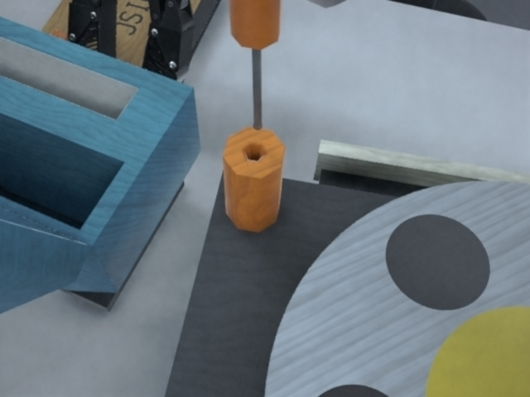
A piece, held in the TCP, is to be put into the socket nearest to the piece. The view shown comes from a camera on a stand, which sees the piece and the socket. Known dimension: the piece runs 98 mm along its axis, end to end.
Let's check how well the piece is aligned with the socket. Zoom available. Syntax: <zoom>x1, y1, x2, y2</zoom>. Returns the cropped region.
<zoom>210, 80, 320, 190</zoom>
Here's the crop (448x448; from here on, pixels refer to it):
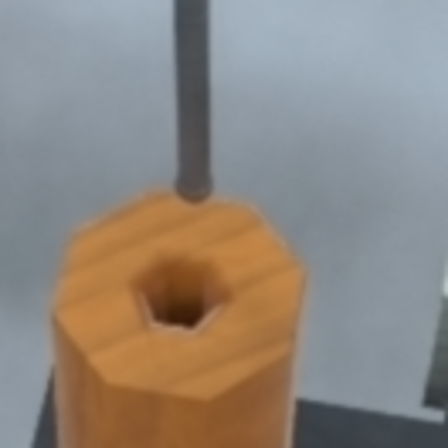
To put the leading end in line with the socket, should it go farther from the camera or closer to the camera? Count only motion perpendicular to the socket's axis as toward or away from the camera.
closer
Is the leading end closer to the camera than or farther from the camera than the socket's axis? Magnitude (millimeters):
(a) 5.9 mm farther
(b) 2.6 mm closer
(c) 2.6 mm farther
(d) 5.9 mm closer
a
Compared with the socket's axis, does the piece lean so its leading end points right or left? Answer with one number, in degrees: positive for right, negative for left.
1.5
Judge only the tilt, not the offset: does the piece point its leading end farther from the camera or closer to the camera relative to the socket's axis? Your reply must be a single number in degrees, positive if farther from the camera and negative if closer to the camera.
0.6
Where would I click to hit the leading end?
(194, 196)
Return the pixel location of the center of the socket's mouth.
(179, 290)
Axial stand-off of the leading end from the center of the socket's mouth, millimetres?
6.5 mm
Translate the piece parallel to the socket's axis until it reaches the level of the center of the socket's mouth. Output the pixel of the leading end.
(193, 237)
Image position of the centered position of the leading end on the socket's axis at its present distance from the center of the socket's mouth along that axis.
(180, 249)
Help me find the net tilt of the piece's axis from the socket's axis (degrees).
1.6 degrees
